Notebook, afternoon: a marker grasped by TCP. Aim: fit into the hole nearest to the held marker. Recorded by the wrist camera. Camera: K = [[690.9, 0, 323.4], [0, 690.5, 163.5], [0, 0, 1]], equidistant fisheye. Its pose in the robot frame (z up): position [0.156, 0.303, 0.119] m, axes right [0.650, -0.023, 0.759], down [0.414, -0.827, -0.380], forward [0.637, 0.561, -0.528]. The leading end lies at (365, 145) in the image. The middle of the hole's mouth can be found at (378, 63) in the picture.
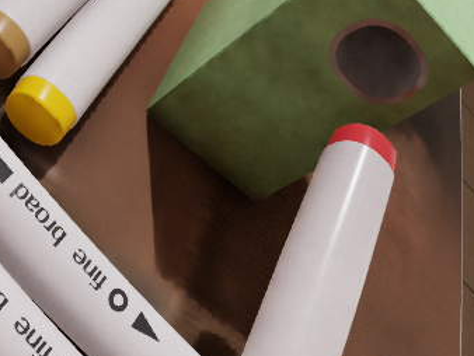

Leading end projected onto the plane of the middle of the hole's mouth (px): (374, 90)
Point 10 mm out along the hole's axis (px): (374, 90)
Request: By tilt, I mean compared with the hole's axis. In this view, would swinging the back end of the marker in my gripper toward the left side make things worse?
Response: Yes
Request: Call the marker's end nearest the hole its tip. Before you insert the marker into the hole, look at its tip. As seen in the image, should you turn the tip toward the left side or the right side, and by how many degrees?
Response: The left side, 7.5 degrees
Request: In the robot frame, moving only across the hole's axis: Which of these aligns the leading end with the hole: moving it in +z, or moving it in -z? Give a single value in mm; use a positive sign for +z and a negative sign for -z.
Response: 5.4
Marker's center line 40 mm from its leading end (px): (305, 317)
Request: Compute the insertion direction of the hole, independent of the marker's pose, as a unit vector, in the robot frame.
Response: [0.27, 0.96, 0.00]
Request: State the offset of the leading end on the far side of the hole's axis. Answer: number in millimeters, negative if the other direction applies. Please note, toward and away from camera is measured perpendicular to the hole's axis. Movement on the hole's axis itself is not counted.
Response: 7.8
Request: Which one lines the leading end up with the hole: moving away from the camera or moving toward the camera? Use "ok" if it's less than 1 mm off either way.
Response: Toward
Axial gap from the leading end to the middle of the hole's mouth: 18.4 mm
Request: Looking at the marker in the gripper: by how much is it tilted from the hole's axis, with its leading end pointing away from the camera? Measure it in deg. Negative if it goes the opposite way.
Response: -9.5
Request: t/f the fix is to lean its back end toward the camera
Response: true
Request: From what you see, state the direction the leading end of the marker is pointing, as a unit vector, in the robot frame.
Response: [0.24, 0.95, 0.21]
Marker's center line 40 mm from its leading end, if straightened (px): (338, 306)
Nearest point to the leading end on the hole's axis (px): (369, 116)
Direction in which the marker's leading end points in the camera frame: [0.29, -0.77, 0.57]
